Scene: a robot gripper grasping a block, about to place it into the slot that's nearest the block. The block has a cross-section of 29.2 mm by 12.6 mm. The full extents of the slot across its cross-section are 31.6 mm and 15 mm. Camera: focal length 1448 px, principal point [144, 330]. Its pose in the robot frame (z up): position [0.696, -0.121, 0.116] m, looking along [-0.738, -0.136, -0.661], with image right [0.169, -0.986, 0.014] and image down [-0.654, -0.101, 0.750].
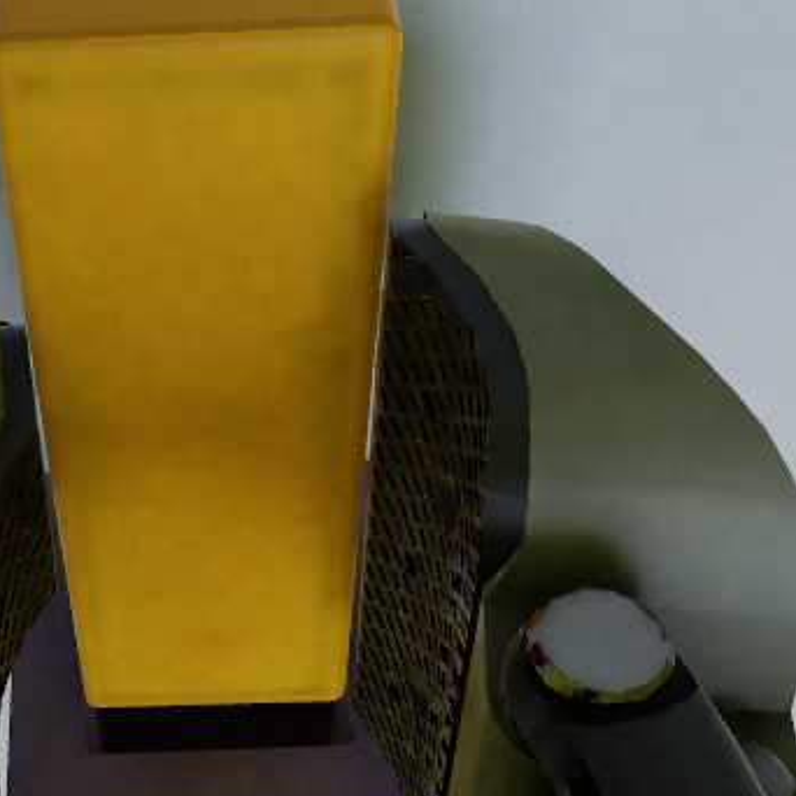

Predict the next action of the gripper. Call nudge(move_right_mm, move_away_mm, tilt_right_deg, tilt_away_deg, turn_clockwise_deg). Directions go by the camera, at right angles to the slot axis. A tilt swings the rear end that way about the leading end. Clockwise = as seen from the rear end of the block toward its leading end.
nudge(0.4, 0.0, 1, -3, -1)

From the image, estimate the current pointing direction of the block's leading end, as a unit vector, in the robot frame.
[-0.97, -0.22, 0.05]

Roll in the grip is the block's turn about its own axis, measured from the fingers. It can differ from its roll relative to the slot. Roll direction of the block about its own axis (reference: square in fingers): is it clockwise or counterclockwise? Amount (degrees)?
0°

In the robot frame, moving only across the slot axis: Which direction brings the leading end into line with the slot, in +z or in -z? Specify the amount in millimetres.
0.0 mm

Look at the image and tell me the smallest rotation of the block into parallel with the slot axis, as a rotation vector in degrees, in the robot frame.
[1, -3, 0]

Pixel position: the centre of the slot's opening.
[217, 690]

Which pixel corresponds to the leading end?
[213, 659]

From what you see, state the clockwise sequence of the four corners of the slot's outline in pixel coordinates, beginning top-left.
[85, 640], [342, 629], [356, 744], [85, 755]

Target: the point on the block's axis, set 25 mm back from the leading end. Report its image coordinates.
[208, 529]

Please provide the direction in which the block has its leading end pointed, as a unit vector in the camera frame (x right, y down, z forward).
[0.05, 0.70, 0.71]

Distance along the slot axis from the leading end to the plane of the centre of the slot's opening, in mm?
7.8 mm

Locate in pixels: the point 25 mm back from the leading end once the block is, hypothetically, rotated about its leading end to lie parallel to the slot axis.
[211, 539]

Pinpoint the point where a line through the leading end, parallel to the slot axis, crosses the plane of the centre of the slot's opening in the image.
[213, 691]
